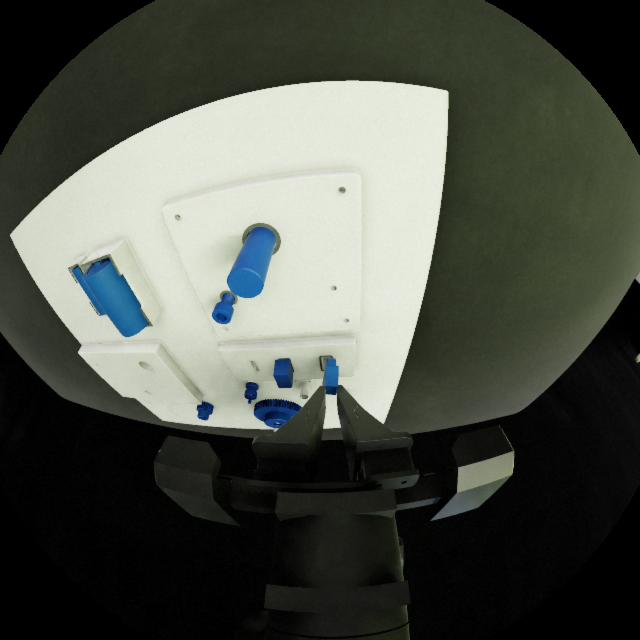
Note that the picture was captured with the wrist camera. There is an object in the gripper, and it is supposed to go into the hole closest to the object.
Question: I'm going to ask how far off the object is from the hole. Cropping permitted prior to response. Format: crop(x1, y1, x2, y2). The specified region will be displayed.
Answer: crop(280, 330, 380, 430)
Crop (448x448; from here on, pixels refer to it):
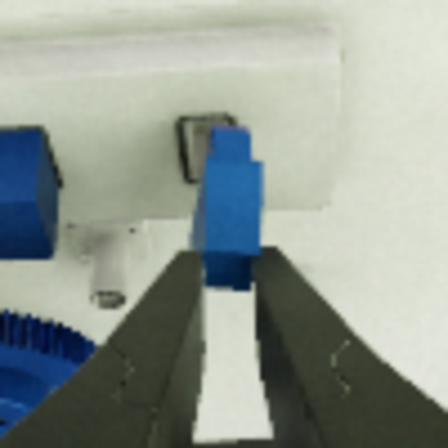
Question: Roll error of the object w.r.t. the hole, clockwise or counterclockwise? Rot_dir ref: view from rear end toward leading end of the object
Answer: Clockwise
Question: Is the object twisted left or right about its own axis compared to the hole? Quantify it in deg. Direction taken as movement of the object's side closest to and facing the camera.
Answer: Right, 12°
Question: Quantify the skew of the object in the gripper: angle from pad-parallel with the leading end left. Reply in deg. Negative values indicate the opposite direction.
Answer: 1
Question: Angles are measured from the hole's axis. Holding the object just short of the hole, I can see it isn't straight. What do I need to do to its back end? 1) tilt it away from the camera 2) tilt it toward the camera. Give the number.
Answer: 1
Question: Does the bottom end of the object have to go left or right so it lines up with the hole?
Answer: Left
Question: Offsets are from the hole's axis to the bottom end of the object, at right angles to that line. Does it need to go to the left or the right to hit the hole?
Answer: left
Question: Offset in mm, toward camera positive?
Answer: 10 mm
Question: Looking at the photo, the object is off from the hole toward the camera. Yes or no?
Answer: Yes
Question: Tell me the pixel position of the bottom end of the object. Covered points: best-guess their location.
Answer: [223, 163]
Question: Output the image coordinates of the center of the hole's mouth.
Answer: [209, 151]
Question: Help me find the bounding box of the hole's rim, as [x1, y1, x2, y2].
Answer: [185, 119, 231, 180]
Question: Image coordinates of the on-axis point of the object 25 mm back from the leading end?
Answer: [227, 267]
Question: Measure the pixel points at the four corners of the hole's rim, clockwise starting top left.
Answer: [185, 122], [226, 119], [231, 177], [193, 180]
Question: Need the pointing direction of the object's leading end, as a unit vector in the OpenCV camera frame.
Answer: [0.00, -0.54, 0.84]
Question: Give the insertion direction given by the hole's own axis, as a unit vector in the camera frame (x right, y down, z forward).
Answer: [-0.01, -0.71, 0.71]
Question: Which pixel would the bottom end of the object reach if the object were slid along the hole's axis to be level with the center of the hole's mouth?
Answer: [221, 120]
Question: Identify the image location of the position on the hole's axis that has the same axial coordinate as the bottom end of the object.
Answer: [210, 192]
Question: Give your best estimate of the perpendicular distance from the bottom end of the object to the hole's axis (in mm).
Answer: 10 mm
